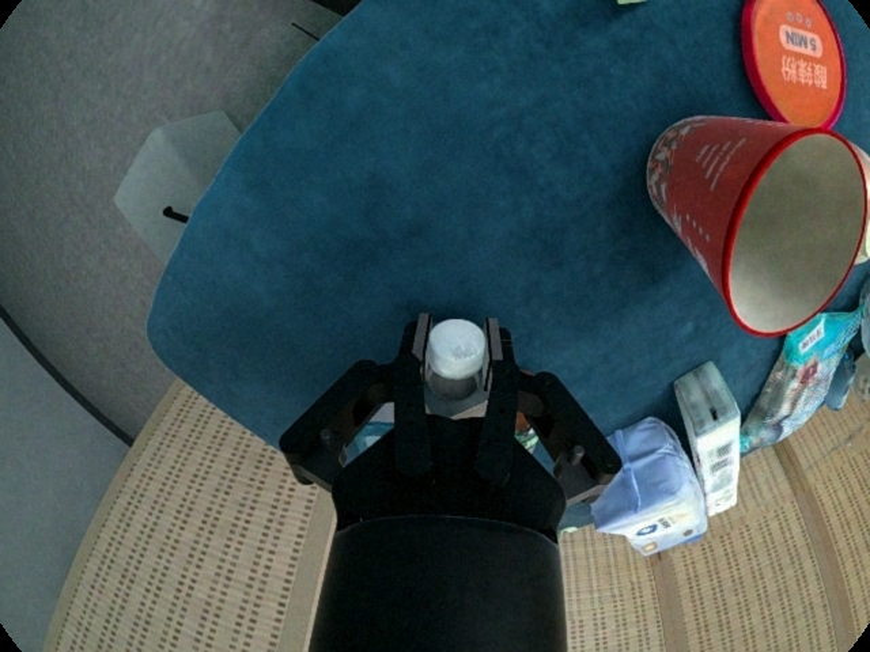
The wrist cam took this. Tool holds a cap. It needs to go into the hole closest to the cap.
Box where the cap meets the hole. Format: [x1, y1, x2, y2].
[390, 300, 530, 440]
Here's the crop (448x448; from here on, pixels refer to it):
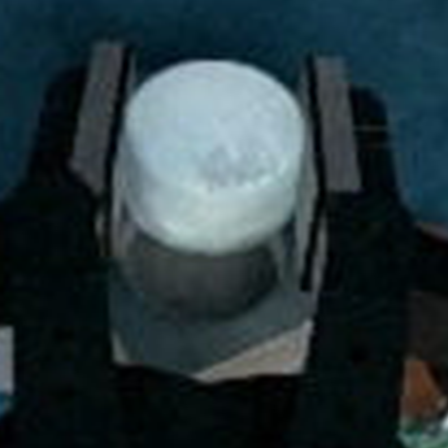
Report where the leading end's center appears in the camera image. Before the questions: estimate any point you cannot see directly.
[209, 184]
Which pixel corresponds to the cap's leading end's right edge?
[296, 192]
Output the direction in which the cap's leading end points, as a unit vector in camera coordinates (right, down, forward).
[-0.01, 0.70, 0.71]
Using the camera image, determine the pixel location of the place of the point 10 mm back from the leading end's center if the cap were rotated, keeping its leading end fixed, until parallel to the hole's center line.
[213, 150]
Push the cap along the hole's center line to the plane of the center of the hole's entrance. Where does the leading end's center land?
[202, 250]
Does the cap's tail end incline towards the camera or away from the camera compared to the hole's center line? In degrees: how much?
4 degrees away
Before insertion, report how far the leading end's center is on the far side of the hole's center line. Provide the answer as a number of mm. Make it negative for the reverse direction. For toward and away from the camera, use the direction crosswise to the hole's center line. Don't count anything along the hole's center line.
0
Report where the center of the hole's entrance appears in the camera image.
[202, 249]
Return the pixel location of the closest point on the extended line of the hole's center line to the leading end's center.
[209, 183]
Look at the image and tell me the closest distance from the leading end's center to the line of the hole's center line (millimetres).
0
